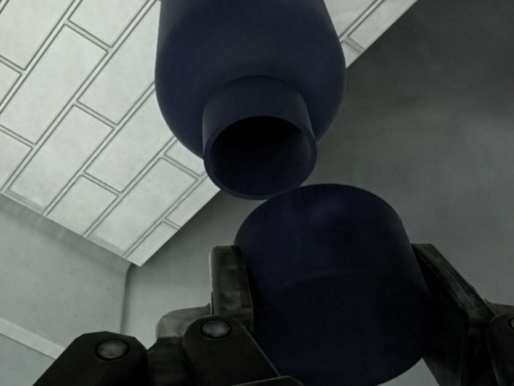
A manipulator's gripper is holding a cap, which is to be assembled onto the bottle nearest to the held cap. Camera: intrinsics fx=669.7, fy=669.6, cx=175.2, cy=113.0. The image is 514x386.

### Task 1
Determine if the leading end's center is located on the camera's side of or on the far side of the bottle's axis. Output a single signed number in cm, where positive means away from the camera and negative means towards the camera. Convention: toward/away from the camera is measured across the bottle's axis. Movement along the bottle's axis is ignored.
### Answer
-0.92
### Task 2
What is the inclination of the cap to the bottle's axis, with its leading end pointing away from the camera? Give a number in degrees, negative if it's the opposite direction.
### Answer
0
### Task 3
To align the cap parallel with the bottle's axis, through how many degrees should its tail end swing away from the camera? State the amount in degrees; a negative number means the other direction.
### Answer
0
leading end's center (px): (317, 246)
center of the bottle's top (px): (260, 157)
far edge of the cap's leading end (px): (325, 301)
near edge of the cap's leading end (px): (308, 182)
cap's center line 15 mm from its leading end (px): (328, 293)
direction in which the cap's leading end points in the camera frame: [0.01, -0.56, 0.83]
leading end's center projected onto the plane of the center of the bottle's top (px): (292, 128)
